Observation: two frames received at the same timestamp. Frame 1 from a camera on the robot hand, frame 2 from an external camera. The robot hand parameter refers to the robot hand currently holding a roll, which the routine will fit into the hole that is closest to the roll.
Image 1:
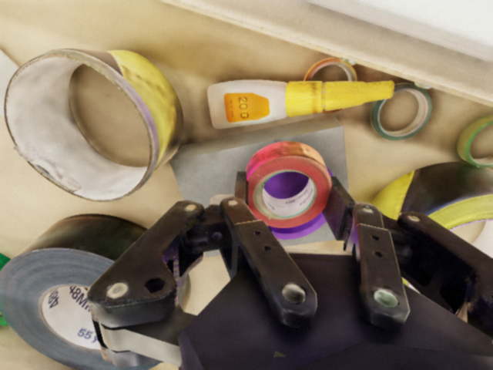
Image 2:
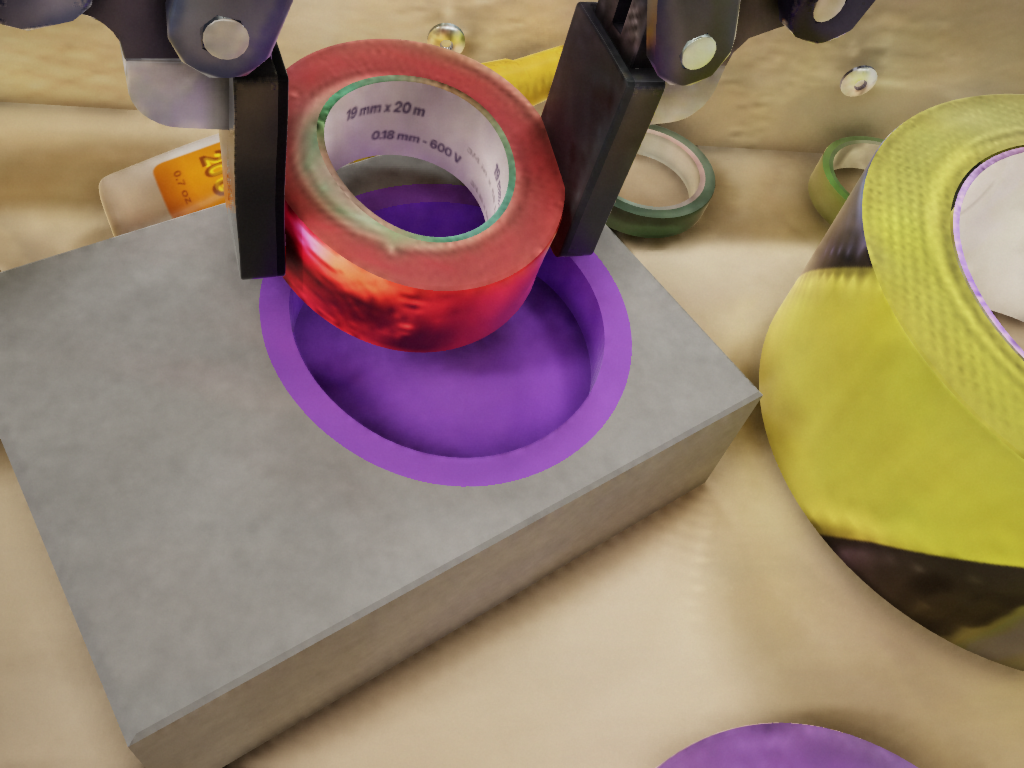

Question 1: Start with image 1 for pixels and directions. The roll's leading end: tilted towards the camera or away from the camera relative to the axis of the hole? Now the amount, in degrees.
9.4° towards

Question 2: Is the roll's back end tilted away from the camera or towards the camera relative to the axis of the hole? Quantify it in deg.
9.4° away

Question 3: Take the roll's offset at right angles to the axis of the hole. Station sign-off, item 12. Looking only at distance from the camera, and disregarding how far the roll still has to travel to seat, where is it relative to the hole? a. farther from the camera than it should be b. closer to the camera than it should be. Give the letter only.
b

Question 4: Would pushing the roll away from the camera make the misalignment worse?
No

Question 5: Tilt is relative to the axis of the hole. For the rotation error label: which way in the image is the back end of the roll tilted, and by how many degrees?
Right, 2.3°

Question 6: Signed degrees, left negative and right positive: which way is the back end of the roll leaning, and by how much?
+2.3°
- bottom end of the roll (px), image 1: (284, 178)
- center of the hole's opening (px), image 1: (287, 199)
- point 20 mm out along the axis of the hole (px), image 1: (289, 215)
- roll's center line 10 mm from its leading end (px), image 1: (286, 188)
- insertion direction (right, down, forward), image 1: [0.07, -0.45, 0.89]
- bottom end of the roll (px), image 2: (404, 225)
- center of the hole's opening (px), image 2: (450, 316)
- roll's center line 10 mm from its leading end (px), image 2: (413, 189)
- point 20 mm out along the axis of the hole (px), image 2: (461, 234)
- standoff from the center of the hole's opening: 5.3 mm
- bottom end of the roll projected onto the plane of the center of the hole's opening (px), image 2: (402, 246)
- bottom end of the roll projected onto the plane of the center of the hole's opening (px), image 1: (284, 175)

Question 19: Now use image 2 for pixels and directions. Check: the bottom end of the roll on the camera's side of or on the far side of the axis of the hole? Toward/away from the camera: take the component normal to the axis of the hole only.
far side

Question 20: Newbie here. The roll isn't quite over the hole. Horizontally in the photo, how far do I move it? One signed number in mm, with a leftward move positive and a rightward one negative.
-9.6 mm
